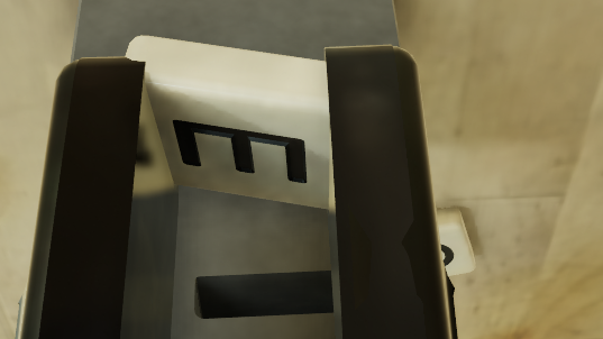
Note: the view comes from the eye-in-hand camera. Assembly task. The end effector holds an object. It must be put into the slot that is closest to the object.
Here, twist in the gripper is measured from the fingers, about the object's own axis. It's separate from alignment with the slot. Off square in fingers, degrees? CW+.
+12°

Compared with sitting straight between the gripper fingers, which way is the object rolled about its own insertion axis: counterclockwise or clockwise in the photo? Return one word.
clockwise

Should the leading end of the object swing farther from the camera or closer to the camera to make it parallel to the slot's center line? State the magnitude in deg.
closer, 9°

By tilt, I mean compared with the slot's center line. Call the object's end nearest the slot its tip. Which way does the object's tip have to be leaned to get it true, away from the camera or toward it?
Toward

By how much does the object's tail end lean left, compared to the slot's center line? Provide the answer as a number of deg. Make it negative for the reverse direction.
1

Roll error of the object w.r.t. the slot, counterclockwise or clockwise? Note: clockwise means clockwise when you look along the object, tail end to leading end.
clockwise

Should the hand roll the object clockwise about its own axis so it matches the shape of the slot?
no
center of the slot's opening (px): [284, 293]
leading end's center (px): [250, 178]
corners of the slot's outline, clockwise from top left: [195, 276], [372, 268], [377, 310], [194, 319]
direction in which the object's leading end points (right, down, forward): [0.03, 0.56, 0.83]
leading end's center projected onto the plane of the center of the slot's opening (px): [259, 294]
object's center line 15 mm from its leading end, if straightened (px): [242, 72]
